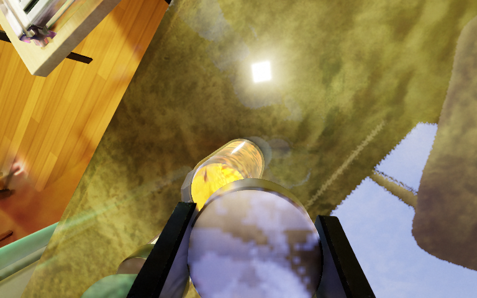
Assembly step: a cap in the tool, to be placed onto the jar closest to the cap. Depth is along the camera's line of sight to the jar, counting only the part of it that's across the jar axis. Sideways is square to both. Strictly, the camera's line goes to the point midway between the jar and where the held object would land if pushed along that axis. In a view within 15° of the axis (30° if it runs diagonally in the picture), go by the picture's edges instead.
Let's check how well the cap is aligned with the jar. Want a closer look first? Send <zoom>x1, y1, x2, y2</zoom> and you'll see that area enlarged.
<zoom>140, 28, 410, 298</zoom>
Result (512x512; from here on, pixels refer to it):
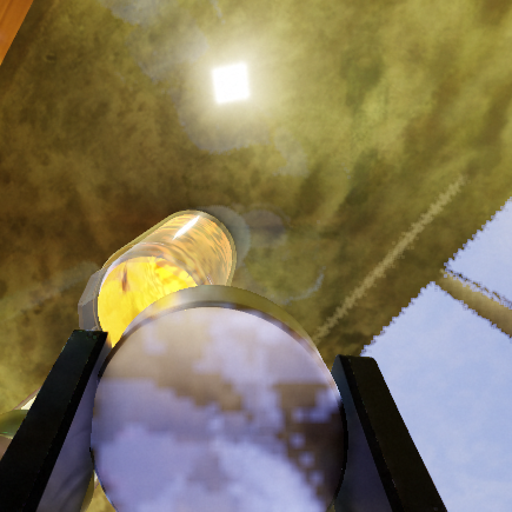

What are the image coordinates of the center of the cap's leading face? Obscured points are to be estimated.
(214, 398)

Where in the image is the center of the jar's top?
(140, 325)

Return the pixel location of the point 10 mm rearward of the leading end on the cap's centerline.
(211, 424)

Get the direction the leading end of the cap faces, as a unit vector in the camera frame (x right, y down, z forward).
[0.13, 0.00, 0.99]

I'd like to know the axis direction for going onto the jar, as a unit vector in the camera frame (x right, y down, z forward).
[0.22, -0.14, 0.96]

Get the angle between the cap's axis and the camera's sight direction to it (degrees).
24.0

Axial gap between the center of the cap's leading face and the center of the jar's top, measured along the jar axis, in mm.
27.1 mm

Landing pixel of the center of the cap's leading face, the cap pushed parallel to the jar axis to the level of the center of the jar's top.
(230, 342)

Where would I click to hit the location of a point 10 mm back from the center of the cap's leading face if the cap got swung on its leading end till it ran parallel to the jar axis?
(205, 431)

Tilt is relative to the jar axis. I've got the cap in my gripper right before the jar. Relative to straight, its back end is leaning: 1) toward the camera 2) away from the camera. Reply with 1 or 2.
1

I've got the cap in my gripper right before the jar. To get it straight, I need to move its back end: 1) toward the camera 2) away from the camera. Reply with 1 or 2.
2

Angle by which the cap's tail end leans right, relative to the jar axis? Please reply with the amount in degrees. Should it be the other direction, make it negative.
1.2
